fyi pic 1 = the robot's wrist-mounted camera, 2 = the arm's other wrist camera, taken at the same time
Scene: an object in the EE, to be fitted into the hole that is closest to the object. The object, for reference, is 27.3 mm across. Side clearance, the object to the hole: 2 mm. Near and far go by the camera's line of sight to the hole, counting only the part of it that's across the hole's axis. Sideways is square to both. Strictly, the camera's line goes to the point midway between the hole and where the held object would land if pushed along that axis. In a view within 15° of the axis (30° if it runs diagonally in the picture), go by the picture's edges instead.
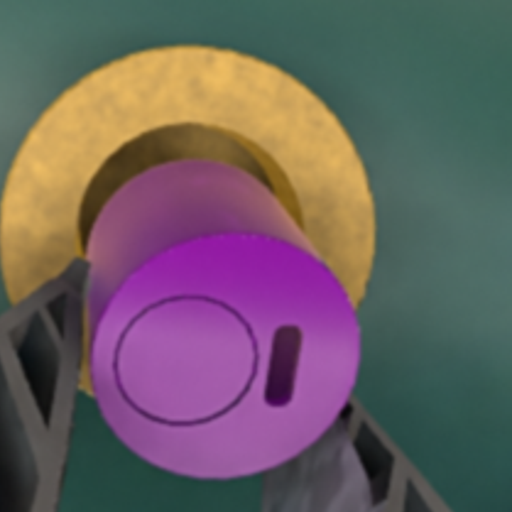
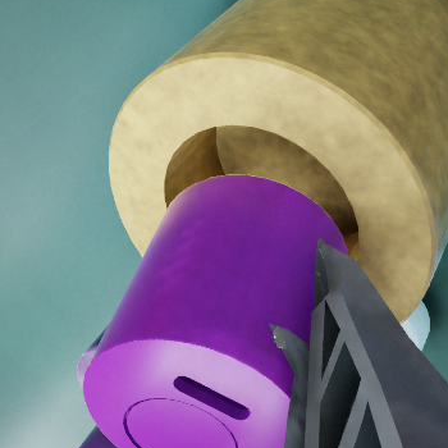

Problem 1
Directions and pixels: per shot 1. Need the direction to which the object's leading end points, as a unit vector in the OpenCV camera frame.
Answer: [-0.13, -0.40, 0.91]

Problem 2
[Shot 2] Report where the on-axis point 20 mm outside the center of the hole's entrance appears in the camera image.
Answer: [193, 304]

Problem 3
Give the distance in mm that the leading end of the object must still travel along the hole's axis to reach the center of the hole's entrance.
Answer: 5.6 mm

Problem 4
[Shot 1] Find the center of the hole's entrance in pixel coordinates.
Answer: [190, 238]

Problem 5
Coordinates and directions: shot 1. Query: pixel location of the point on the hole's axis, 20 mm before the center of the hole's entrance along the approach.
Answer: [207, 260]

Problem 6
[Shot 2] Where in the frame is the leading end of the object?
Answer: [252, 251]

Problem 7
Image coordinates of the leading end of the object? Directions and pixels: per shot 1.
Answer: [191, 261]

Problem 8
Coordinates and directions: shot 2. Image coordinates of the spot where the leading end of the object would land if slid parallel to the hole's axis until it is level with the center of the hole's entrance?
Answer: [268, 229]

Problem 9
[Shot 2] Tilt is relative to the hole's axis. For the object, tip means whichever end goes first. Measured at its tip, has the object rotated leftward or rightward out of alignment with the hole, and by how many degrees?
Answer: Leftward, 11°

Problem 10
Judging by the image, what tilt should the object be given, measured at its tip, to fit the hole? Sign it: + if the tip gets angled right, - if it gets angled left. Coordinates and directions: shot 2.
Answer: 11°

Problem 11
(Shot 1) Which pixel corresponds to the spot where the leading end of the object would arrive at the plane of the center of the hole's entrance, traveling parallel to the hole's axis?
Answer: [187, 255]

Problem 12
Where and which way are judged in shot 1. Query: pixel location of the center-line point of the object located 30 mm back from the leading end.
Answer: [228, 364]

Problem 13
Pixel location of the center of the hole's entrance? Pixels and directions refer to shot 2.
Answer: [256, 219]
